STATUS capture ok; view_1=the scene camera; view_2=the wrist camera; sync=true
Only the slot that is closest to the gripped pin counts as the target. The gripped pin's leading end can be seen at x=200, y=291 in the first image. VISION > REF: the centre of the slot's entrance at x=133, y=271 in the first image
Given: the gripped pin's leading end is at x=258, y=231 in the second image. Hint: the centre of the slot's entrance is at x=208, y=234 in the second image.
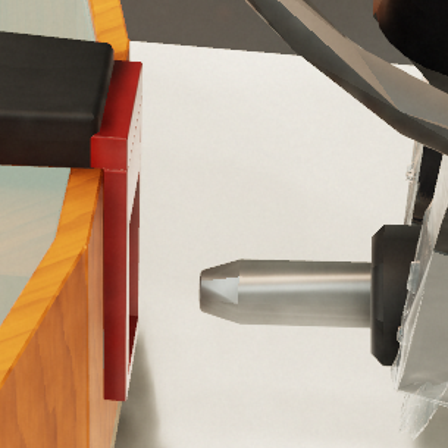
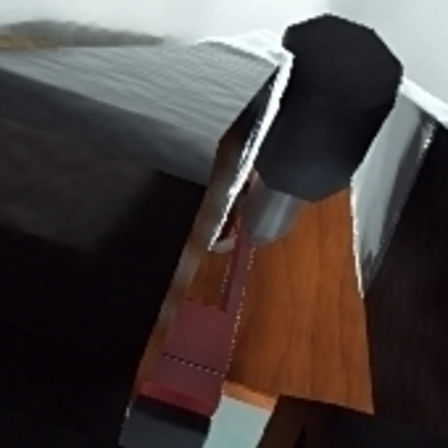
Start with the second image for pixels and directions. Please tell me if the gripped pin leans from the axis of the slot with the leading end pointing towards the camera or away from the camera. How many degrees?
away, 4 degrees

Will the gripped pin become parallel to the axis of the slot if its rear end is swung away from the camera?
yes

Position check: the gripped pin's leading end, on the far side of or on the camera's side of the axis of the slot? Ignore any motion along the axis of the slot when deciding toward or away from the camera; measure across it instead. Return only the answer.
camera's side

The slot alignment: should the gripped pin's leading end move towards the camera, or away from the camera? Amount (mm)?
away, 2.5 mm

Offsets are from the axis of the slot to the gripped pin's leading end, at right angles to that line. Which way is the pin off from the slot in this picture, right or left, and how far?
Right, 7.1 mm

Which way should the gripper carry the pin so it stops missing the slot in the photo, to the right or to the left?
It should carry it to the left.

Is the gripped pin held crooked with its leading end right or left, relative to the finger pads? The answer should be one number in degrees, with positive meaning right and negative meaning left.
0
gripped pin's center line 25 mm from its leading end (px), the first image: x=404, y=296
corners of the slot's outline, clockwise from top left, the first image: x=138, y=172, x=136, y=315, x=127, y=368, x=129, y=224
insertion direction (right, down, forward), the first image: [-0.99, -0.07, 0.13]
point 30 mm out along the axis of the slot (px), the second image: x=261, y=114
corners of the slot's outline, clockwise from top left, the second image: x=195, y=168, x=250, y=187, x=223, y=307, x=161, y=287
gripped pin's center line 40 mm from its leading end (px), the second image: x=339, y=71
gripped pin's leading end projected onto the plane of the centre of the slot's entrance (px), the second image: x=242, y=264
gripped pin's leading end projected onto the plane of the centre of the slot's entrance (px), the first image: x=127, y=284

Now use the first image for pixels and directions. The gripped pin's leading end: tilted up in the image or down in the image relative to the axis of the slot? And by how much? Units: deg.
down, 3 degrees
